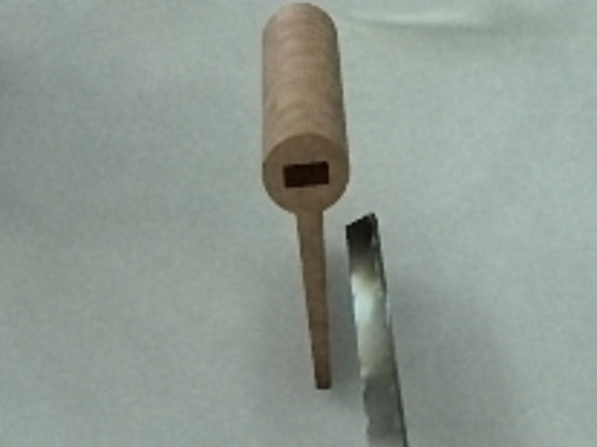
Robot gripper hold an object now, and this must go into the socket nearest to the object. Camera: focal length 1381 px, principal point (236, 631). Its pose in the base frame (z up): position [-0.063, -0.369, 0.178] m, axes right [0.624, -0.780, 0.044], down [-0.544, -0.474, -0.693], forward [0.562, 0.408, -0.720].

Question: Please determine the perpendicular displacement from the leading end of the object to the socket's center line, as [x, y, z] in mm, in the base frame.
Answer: [-6.6, 8.5, 5.3]

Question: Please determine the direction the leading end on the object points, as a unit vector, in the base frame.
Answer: [0.78, 0.62, 0.00]

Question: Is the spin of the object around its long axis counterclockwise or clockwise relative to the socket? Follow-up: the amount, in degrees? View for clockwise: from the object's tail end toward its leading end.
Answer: counterclockwise, 26.1 degrees

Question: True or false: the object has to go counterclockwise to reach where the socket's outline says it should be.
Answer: False.

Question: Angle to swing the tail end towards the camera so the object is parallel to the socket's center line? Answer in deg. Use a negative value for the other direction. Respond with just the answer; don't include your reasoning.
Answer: +0.2

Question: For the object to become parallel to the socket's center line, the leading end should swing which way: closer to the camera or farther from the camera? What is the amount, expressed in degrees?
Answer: farther, 0.2 degrees

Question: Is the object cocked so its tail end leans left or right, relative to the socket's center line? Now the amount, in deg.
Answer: right, 0.6 degrees

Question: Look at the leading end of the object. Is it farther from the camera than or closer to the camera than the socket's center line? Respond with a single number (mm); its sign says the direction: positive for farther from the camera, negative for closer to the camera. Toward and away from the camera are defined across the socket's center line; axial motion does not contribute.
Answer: +7.0

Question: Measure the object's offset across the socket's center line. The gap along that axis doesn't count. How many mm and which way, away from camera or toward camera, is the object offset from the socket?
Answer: 7.0 mm away from the camera.

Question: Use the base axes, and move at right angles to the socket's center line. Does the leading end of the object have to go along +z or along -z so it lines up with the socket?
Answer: +z

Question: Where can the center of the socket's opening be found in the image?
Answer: (306, 175)

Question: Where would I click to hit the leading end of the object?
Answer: (361, 223)

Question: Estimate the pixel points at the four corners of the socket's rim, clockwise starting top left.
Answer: (282, 165), (328, 161), (329, 184), (284, 188)

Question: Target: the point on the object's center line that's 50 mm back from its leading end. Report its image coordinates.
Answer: (380, 380)

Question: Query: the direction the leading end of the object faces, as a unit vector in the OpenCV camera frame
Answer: [0.00, -0.72, 0.69]

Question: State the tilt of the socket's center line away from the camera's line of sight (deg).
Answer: 27.8 degrees

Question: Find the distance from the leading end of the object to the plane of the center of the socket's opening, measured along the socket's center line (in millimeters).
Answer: 7.3 mm

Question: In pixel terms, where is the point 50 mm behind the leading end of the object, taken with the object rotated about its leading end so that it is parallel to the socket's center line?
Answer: (376, 379)

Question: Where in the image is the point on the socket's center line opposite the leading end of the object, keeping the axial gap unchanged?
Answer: (307, 194)

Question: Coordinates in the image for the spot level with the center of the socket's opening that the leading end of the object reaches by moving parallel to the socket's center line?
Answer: (359, 203)
